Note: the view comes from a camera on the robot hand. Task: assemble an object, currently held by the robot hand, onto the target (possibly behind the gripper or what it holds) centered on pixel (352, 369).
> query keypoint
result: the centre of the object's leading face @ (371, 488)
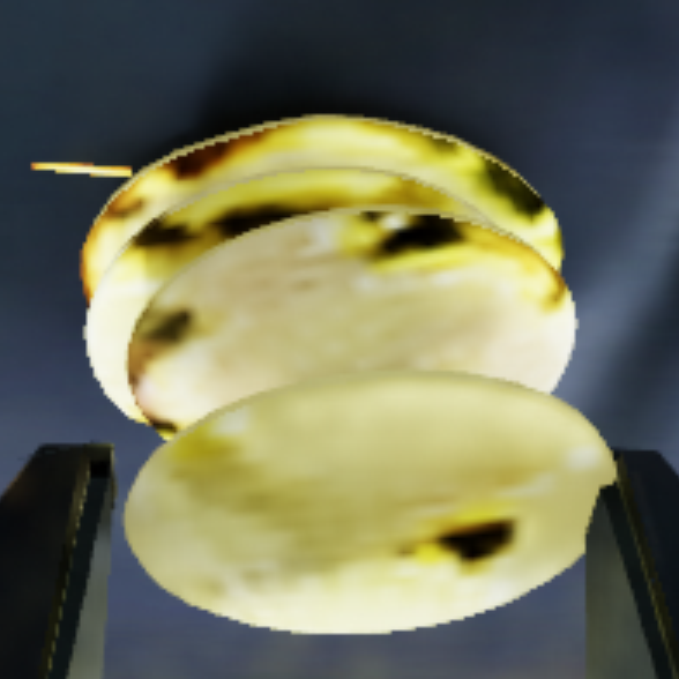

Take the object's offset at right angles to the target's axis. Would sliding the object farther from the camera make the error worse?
No
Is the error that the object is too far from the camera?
No
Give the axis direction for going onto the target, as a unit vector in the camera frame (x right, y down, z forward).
[-0.14, -0.84, 0.52]
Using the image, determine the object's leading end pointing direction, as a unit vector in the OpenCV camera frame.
[-0.13, -0.85, 0.51]
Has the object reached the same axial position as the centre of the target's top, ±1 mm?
No
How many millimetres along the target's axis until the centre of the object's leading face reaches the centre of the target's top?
14.7 mm
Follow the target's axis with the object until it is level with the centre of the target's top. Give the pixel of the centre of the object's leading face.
(350, 312)
